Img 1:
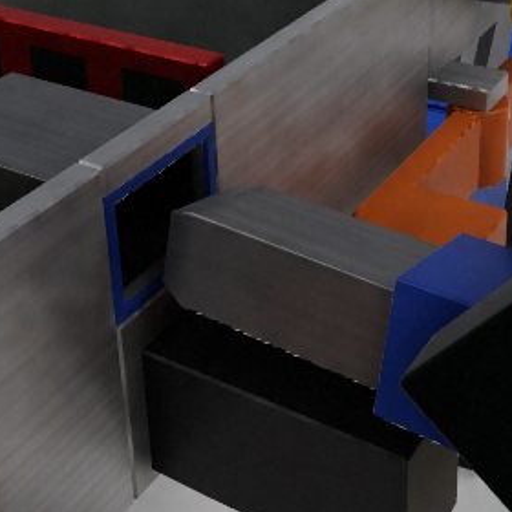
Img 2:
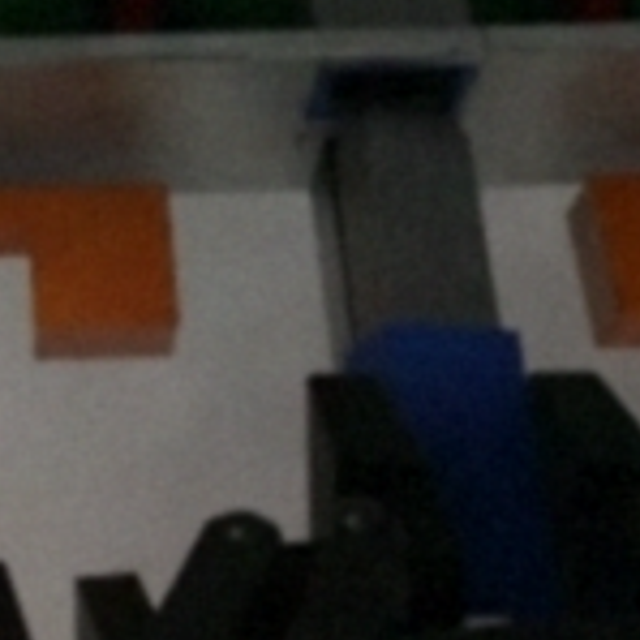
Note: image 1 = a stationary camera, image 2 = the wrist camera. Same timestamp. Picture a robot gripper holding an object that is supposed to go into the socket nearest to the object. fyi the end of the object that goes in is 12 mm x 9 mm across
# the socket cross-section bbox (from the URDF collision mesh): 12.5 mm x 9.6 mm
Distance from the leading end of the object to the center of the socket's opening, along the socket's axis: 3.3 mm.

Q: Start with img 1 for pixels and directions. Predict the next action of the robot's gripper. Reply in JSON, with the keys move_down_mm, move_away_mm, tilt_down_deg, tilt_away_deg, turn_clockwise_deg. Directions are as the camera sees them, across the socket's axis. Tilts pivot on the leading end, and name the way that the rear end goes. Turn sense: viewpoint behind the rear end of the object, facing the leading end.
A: {"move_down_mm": -0.2, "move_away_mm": -0.4, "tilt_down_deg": -2, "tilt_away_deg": -1, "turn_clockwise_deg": -14}
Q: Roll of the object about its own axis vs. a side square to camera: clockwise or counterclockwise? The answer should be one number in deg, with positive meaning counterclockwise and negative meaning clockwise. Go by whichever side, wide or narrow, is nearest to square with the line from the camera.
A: +26
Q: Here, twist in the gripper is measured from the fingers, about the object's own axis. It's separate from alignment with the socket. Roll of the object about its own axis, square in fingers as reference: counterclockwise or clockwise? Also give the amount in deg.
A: 14 degrees clockwise
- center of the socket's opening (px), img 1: (167,221)
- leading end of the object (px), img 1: (196,233)
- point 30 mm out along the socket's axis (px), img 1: (460,319)
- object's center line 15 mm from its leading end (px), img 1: (334,286)
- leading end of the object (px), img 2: (397,122)
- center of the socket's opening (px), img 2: (391,93)
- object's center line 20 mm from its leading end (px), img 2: (424,310)
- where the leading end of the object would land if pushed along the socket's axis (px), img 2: (392,94)
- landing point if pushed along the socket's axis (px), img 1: (168,224)
